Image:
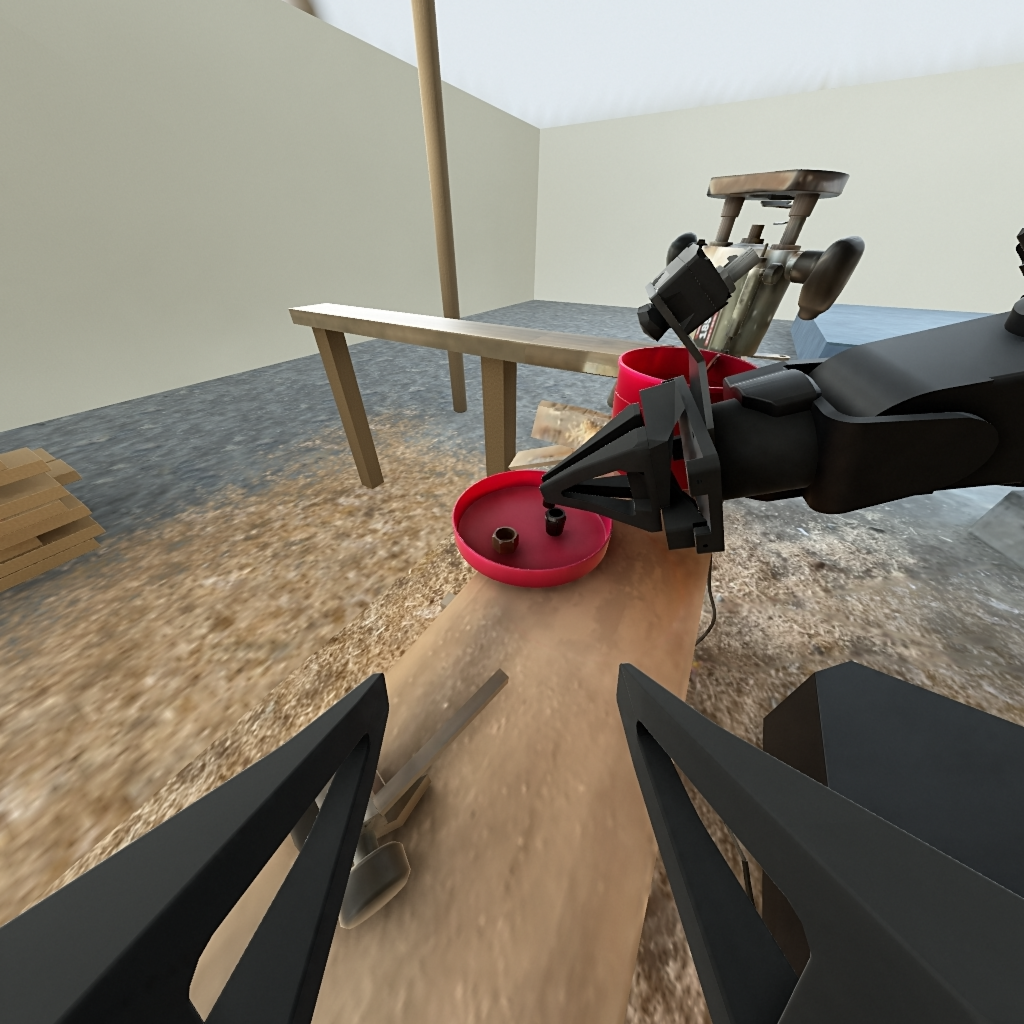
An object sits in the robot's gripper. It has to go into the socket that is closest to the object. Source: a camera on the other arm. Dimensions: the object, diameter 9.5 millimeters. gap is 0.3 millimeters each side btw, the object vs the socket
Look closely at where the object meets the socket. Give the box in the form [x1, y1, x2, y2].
[490, 470, 590, 570]
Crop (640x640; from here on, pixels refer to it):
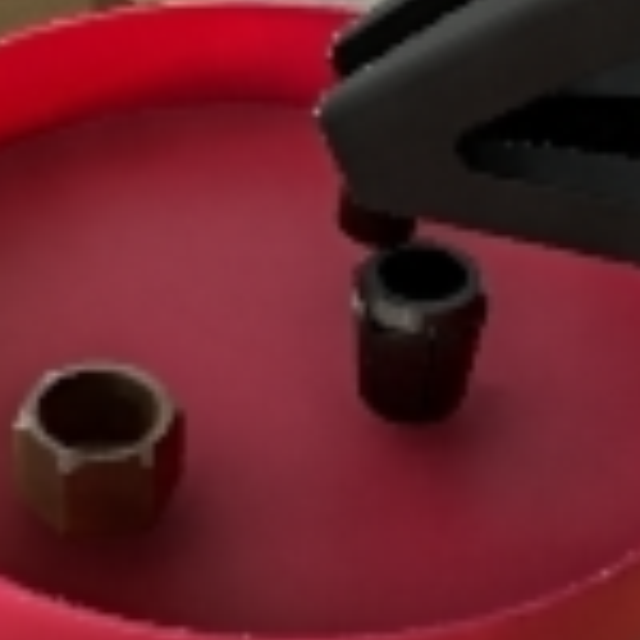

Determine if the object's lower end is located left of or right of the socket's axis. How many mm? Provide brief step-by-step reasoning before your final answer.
Bottom at (375, 222), socket at (422, 274)
Gap along the axis ≈ 2.4 mm
Pushed straight in, it lands at (373, 238)
Its miss has a component of 51.9 px left
Scale that way ≈ 8.68 px/mm
Offset = 51.9 / 8.68 = 6.0 mm
So: Left, 6.0 mm

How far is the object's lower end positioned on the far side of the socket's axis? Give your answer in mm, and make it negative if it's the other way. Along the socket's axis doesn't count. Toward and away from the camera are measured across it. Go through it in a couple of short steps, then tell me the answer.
Bottom at (375, 222), socket at (422, 274)
Gap along the axis ≈ 2.4 mm
Pushed straight in, it lands at (373, 238)
Its miss has a component of 30.8 px away from the camera
Scale that way ≈ 5.27 px/mm
Offset = 30.8 / 5.27 = 5.8 mm
So: +5.8

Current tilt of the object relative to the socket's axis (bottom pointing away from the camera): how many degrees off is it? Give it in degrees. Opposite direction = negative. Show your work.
Bottom at (375, 222)
10 mm back along its center line: (393, 158)
If it were straight, that would be at (381, 152)
The difference has a component of 4.6 px toward the camera
At about 5.08 px/mm, that's 4.6 / 5.08 = 0.9 mm
Its back end leans asin(0.9 / 10) = 5° that way, so its bottom points away from the camera
So: +5

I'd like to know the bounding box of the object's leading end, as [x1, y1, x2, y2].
[334, 194, 415, 251]

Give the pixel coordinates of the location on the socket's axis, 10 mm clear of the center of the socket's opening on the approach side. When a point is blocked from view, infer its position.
(430, 204)

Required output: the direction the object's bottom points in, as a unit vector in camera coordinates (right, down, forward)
[-0.13, 0.70, 0.70]

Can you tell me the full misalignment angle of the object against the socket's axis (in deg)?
10 deg
